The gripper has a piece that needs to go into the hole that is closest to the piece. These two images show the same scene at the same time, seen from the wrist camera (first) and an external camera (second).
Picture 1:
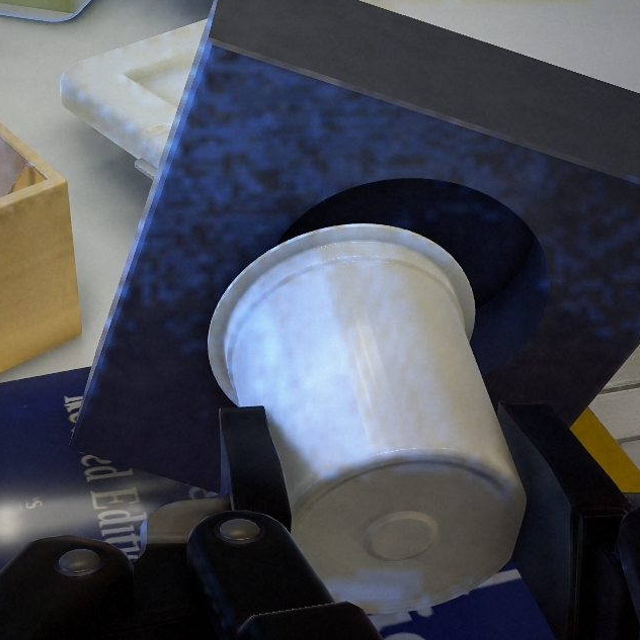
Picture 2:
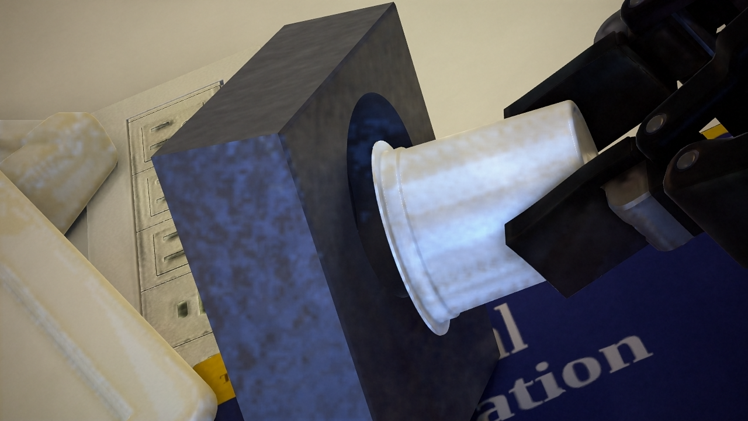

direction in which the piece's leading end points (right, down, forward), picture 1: [-0.04, -0.63, 0.77]
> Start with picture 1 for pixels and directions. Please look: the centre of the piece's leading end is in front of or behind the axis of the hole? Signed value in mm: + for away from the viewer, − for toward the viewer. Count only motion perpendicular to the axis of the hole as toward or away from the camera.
4.9
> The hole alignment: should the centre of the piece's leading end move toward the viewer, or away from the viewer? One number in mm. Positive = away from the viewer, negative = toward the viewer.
-4.9
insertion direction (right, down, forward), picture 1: [0.16, -0.65, 0.74]
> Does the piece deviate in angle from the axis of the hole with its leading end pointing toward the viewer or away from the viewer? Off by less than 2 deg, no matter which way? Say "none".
none
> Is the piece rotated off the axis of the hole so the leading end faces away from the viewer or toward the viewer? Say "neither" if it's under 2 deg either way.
neither
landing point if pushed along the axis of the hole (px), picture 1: (340, 316)
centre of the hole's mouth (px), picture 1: (402, 295)
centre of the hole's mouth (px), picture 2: (389, 194)
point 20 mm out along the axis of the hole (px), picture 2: (467, 181)
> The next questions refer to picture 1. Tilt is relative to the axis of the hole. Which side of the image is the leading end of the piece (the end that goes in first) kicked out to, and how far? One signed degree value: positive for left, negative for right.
11.9°
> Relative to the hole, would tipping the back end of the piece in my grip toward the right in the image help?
No
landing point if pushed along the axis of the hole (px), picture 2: (390, 241)
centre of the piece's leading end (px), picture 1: (340, 334)
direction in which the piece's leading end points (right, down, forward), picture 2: [-0.92, 0.31, 0.23]
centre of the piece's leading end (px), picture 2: (410, 238)
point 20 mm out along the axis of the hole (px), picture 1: (404, 373)
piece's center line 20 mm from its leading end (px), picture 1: (362, 412)
